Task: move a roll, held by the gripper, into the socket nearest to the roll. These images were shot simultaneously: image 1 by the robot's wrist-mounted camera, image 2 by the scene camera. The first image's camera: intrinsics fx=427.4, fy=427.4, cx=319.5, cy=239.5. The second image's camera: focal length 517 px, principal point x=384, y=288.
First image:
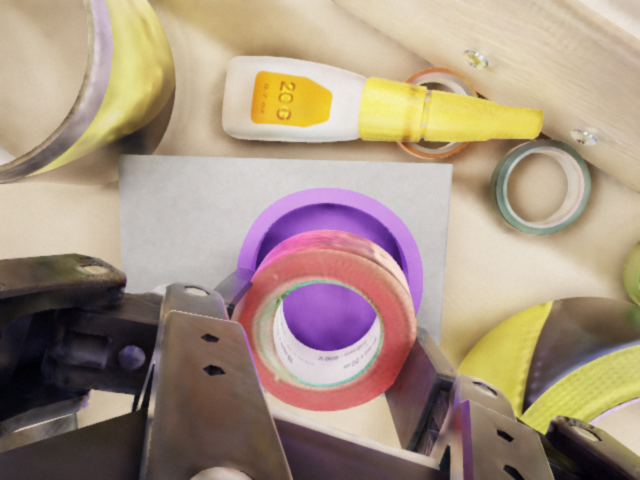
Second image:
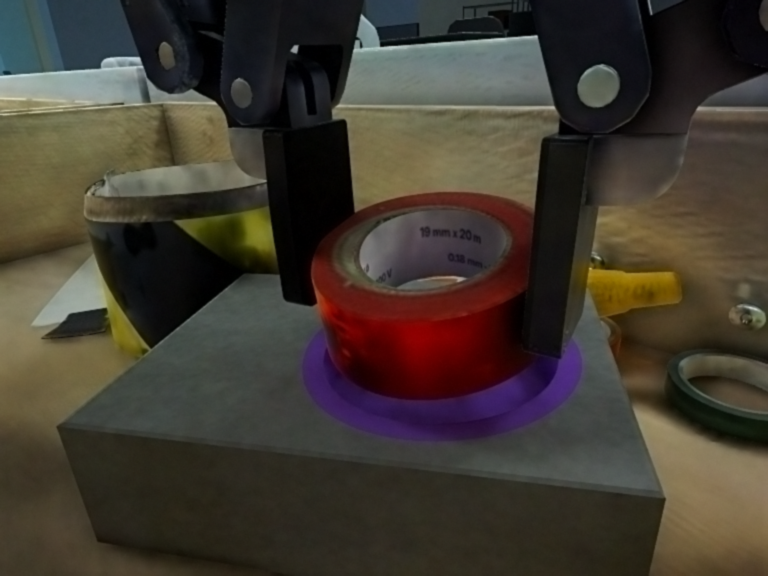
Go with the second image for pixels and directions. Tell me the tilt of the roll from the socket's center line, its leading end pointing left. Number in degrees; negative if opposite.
-5
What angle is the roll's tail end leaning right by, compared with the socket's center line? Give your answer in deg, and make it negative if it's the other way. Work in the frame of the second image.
-5
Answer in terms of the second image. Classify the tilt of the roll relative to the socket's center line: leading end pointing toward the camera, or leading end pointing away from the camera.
Away
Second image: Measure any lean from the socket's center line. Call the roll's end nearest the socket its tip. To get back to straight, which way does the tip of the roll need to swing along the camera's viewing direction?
Toward the camera
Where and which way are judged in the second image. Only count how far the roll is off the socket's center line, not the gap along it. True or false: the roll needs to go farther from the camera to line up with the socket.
True
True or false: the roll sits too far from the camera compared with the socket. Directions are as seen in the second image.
False
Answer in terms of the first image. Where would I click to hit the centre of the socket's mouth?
x=326, y=286
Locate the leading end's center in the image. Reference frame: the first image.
x=328, y=307
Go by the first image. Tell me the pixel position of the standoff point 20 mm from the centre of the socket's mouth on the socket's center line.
x=326, y=303
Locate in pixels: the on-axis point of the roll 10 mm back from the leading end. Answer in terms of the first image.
x=326, y=323
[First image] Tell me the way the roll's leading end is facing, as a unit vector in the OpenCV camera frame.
[0.08, -0.32, 0.94]
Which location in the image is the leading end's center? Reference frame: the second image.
x=436, y=315
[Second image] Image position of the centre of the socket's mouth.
x=435, y=348
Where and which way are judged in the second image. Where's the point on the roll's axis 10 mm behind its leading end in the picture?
x=432, y=277
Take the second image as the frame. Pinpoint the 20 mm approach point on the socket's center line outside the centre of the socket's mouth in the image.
x=435, y=269
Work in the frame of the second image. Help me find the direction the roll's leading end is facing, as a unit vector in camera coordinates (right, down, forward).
[0.14, 0.83, 0.54]
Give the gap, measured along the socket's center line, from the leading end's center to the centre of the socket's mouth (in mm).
10.7 mm
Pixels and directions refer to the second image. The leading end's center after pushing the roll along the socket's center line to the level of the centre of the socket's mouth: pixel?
x=436, y=357
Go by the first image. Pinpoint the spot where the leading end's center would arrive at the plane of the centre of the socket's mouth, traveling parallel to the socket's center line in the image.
x=328, y=298
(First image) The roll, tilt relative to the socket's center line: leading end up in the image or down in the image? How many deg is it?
Up, 11 degrees
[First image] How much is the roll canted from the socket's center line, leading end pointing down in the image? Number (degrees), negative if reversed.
-11
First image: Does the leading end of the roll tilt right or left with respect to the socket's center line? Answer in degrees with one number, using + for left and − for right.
-4
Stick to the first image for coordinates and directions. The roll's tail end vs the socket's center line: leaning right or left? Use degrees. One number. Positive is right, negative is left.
-4
